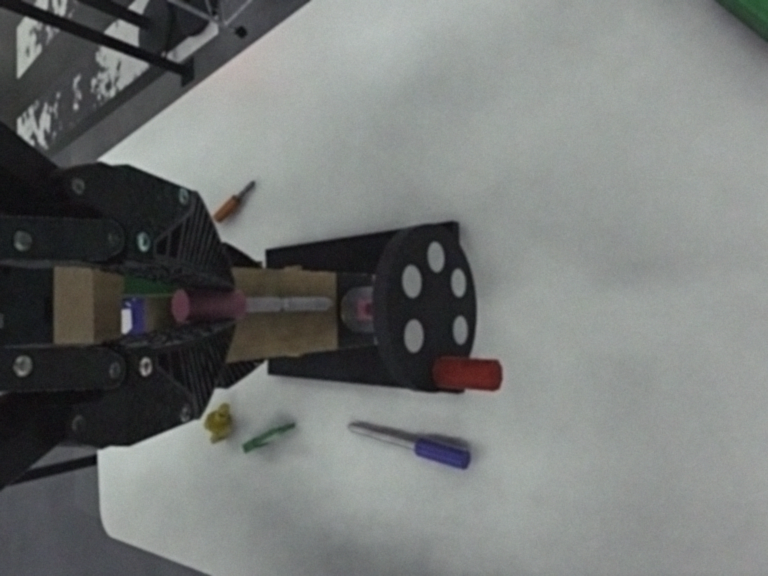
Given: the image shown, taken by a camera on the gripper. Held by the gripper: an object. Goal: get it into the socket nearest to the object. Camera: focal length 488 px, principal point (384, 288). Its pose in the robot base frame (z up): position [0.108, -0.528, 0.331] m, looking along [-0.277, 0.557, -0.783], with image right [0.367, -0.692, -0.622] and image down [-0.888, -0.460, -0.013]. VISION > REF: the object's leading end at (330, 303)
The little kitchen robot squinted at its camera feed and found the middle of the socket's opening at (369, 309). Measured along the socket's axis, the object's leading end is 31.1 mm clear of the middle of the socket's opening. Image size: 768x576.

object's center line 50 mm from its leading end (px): (248, 304)
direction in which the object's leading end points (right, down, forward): [0.61, 0.01, 0.79]
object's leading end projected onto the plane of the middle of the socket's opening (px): (370, 302)
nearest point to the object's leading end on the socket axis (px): (329, 310)
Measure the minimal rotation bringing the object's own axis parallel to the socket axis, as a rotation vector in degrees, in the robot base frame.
[-1, 0, 0]
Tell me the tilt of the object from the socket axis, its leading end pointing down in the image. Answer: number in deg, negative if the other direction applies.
0
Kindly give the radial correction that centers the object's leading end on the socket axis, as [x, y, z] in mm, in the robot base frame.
[-3.6, -1.2, 0.0]
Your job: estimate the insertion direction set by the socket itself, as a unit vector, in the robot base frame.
[0.00, 0.00, -1.00]
